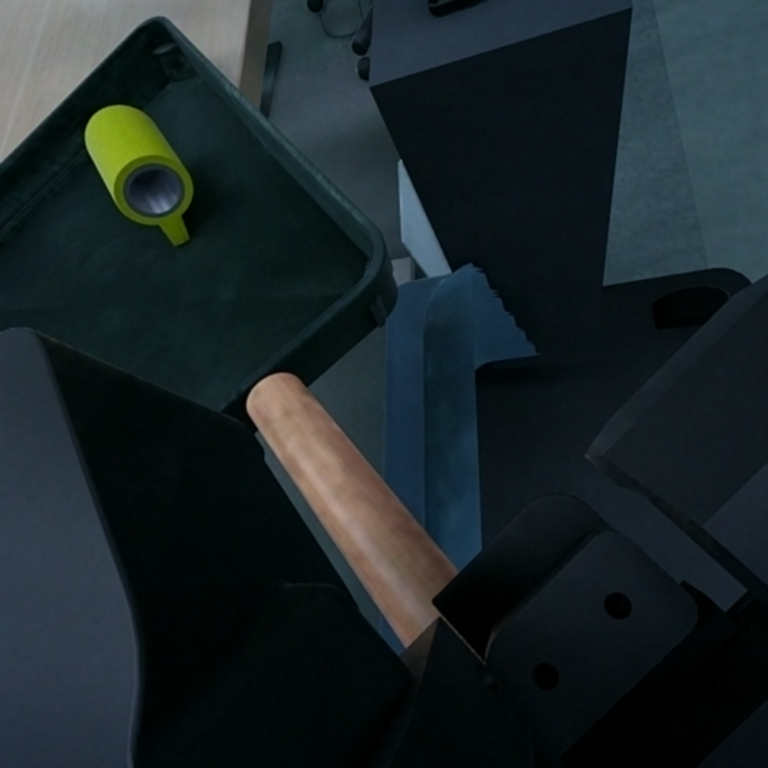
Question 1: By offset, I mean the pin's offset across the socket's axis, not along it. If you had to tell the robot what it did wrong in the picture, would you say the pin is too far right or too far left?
I'd say it's too far left.

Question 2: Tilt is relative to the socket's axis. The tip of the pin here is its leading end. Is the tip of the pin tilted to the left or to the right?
The tip is tilted to the left.

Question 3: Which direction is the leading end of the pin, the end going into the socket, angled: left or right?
left

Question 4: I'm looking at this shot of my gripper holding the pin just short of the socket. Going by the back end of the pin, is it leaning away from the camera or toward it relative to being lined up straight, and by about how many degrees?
Toward the camera, 7°

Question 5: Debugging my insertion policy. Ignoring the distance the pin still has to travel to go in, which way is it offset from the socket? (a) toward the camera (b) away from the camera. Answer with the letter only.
b
